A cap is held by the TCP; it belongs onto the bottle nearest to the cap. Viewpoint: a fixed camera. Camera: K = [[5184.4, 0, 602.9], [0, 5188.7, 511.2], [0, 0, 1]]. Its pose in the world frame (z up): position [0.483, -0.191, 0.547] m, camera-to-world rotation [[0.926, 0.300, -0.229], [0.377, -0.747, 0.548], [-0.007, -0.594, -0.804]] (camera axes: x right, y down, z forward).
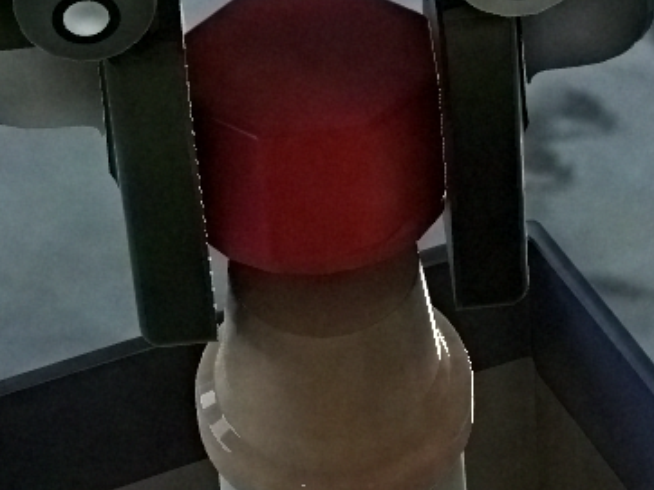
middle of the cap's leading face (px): [317, 193]
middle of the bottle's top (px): [323, 261]
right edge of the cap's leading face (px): [450, 181]
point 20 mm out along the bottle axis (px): [312, 119]
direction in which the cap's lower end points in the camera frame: [0.04, 0.76, 0.65]
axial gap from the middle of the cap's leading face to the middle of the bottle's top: 0.0097 m
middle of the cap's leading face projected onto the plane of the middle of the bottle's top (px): [322, 261]
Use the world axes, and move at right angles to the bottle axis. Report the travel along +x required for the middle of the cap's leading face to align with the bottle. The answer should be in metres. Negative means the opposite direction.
+0.0001
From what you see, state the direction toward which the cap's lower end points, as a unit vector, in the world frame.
[0.12, -0.20, -0.97]
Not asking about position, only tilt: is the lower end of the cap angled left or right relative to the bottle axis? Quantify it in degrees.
right, 0.7°
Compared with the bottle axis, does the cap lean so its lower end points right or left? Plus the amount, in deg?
right, 0.7°
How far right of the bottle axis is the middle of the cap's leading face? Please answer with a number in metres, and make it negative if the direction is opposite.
-0.0001
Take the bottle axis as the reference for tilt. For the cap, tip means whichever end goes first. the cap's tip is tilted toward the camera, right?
yes
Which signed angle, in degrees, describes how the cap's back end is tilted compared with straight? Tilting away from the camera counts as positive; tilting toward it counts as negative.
+13.1°
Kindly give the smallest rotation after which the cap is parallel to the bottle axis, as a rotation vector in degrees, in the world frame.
[11, 7, 0]
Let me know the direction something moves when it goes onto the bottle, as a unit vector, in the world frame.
[0.00, 0.00, -1.00]
